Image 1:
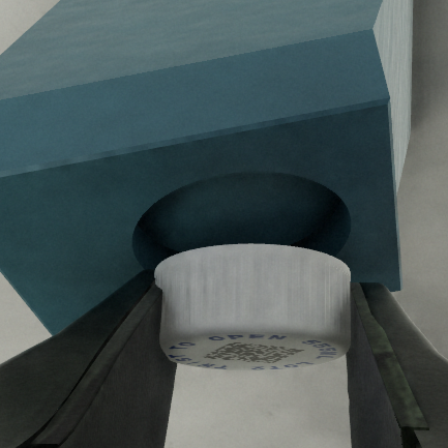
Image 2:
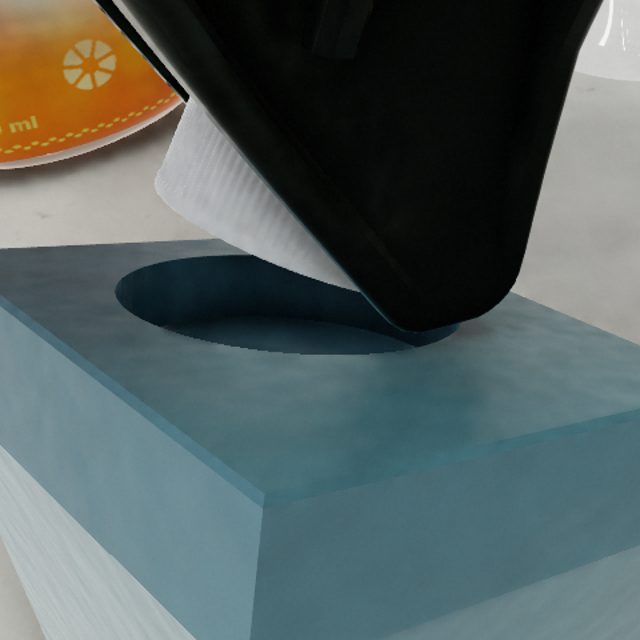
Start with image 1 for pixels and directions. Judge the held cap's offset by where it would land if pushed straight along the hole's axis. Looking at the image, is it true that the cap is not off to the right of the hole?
No
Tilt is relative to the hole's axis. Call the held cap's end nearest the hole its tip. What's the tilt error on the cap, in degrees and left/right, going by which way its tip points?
7° right
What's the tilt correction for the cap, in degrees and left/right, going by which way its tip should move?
7° left
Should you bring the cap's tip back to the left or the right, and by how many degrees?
The left, 7°
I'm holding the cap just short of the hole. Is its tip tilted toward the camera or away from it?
Toward the camera.
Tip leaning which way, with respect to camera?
Toward the camera.
